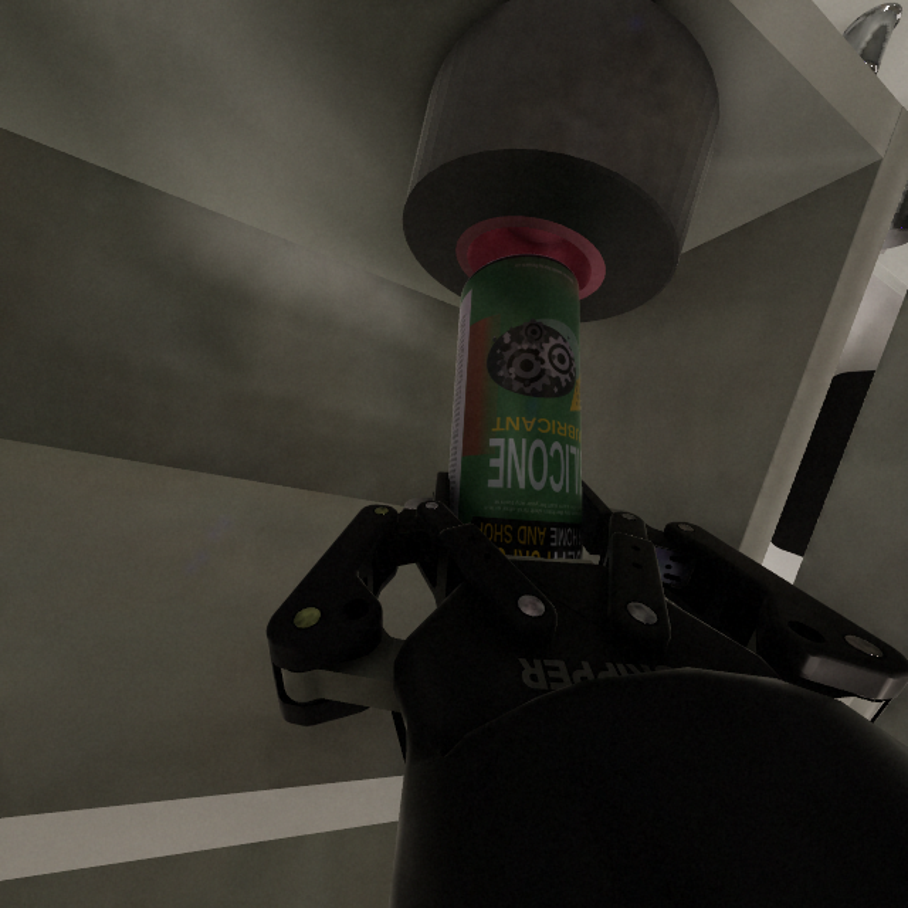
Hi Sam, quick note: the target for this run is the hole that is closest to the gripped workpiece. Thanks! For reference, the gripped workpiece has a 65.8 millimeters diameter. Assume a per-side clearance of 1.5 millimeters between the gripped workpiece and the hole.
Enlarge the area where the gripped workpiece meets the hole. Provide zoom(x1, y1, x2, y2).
zoom(210, 130, 760, 680)
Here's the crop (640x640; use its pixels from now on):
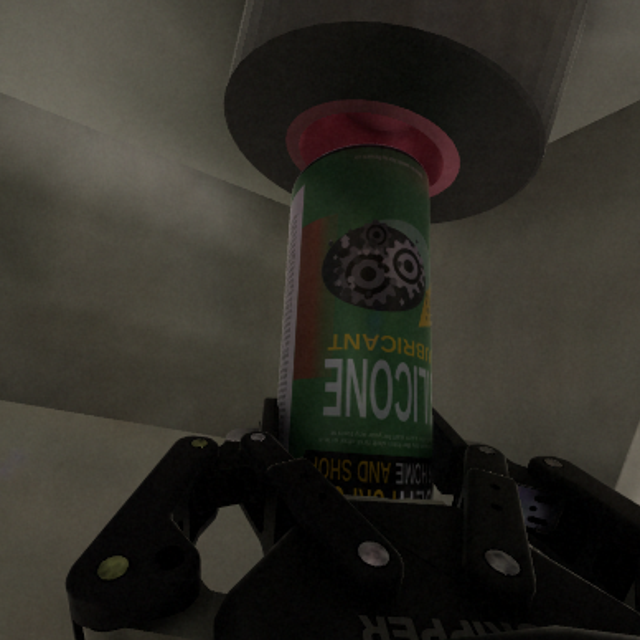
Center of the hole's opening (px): (368, 162)
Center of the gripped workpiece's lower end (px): (357, 195)
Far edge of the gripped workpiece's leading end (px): (350, 233)
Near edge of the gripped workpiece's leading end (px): (367, 140)
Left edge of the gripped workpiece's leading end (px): (293, 192)
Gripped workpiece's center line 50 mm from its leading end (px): (354, 289)
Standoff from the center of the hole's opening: 1.38 cm
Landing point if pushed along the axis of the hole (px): (365, 166)
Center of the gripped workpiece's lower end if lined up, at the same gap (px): (360, 191)
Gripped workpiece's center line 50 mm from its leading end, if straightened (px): (330, 294)
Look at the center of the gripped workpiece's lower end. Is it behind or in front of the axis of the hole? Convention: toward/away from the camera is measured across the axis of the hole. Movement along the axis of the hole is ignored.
Behind
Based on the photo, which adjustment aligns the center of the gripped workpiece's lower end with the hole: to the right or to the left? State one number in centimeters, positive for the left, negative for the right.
-0.08
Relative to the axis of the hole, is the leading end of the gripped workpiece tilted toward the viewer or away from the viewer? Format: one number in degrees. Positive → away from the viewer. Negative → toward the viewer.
15
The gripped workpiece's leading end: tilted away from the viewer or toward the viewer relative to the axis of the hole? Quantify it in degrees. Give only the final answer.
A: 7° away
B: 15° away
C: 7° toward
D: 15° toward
B
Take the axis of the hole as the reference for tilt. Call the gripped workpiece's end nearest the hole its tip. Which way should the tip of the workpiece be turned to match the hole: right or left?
Right
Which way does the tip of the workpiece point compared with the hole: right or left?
Left
